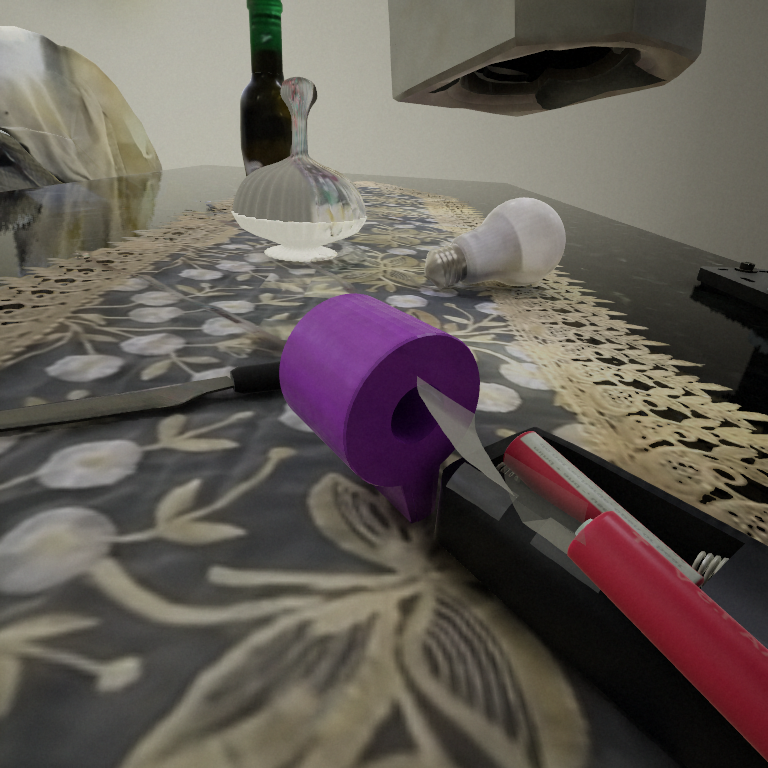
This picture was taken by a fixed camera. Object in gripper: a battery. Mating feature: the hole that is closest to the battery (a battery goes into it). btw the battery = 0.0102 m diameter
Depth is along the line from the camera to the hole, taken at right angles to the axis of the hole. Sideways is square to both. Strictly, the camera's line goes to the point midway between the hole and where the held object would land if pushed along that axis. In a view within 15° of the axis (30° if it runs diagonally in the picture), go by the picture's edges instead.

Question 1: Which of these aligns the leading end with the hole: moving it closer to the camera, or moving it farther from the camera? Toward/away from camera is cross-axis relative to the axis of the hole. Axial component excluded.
farther

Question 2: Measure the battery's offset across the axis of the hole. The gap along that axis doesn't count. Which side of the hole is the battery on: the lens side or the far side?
the lens side

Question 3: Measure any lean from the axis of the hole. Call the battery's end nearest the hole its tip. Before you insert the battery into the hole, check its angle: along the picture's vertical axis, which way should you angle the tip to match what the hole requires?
Down

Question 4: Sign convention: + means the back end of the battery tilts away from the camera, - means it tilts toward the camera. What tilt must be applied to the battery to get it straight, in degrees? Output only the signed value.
-10

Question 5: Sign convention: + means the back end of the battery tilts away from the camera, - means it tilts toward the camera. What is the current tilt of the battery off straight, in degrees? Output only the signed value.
+10
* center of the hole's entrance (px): (418, 414)
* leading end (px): (583, 526)
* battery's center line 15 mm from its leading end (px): (664, 604)
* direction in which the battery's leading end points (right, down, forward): [-0.55, -0.59, 0.60]
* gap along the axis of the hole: 4.48 cm
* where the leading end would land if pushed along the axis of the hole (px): (416, 409)
